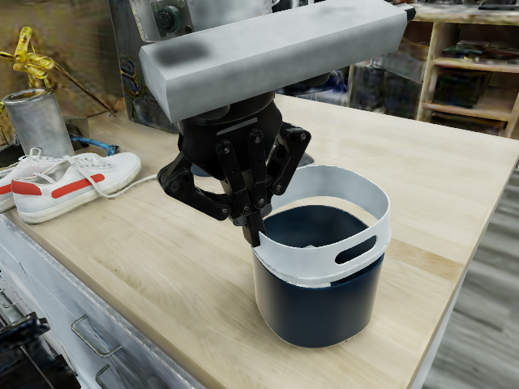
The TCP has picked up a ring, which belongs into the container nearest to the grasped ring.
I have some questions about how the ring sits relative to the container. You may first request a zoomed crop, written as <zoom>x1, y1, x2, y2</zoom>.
<zoom>220, 90, 450, 320</zoom>
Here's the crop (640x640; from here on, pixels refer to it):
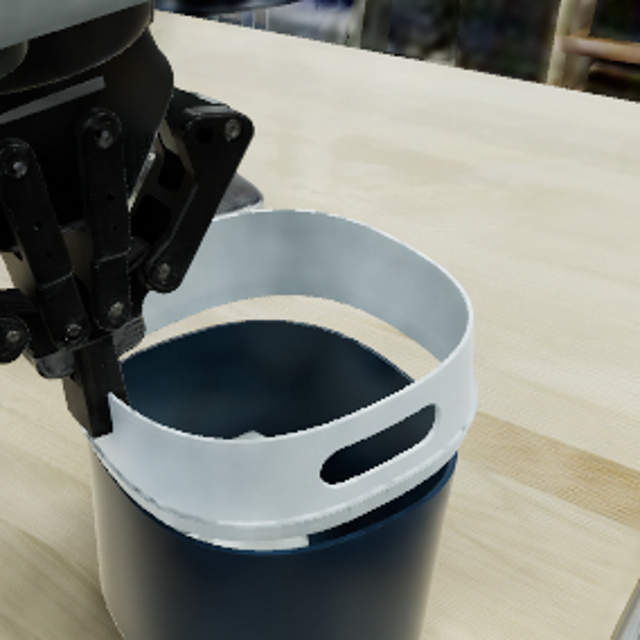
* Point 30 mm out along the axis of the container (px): [268, 357]
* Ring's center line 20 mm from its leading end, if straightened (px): [269, 354]
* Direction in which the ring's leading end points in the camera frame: [0.14, 0.84, 0.53]
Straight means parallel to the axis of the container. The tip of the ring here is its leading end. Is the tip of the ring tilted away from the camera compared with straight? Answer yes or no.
yes
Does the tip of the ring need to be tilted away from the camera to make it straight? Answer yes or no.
no
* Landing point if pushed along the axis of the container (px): [264, 454]
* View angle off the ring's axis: 51°
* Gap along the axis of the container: 25.9 mm
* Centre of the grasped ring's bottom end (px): [266, 399]
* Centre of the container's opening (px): [265, 419]
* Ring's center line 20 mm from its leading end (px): [263, 355]
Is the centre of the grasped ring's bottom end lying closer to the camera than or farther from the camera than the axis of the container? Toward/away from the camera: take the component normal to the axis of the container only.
Closer
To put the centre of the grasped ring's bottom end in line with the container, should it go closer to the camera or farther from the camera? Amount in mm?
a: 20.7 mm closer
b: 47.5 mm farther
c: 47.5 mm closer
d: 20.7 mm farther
d
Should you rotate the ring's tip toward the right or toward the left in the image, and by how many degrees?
Toward the left, 6°
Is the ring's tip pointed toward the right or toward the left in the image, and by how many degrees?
Toward the right, 6°
